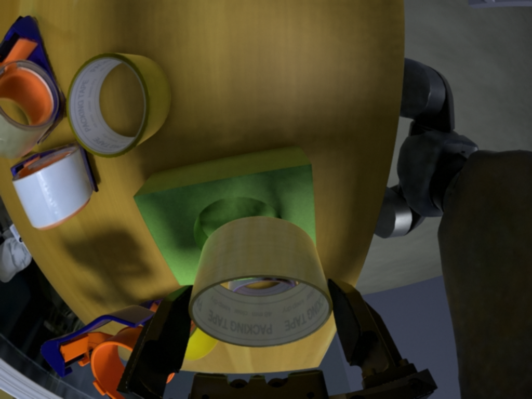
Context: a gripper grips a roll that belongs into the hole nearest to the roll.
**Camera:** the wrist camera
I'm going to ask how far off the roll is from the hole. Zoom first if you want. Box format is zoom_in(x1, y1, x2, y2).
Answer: zoom_in(120, 120, 350, 350)
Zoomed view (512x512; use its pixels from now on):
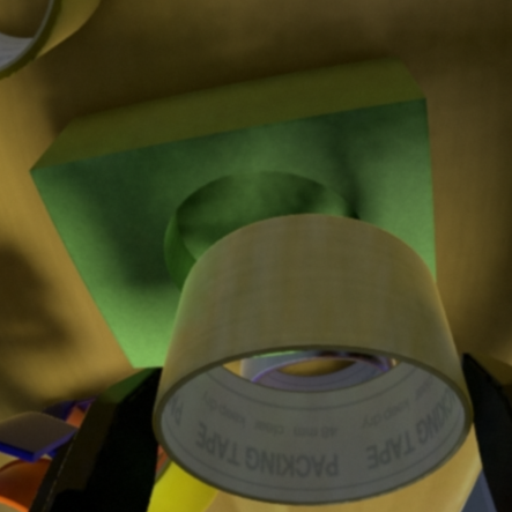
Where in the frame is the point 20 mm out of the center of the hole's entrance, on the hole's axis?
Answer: (264, 295)
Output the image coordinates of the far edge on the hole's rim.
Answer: (268, 331)
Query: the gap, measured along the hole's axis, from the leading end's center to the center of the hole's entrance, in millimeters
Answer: 45.4 mm
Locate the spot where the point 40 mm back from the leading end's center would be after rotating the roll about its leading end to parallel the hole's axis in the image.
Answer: (316, 429)
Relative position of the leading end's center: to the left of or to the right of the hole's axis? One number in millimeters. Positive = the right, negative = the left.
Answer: 15.2
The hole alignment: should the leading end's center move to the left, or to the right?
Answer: left
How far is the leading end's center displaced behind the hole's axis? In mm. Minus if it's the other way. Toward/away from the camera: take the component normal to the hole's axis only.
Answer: -13.8
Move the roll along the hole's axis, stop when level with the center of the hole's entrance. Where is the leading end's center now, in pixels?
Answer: (305, 233)
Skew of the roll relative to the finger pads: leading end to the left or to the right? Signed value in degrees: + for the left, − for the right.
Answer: 0
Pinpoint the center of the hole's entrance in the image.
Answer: (266, 261)
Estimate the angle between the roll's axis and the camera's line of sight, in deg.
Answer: 46 degrees
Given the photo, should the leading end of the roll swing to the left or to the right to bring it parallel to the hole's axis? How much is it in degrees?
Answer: left, 1 degree
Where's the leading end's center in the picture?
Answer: (310, 319)
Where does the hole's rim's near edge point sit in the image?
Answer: (264, 170)
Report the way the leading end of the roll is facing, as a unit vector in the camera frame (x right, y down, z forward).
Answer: [-0.04, -0.50, 0.87]
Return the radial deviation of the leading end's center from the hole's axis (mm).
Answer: 20.5 mm
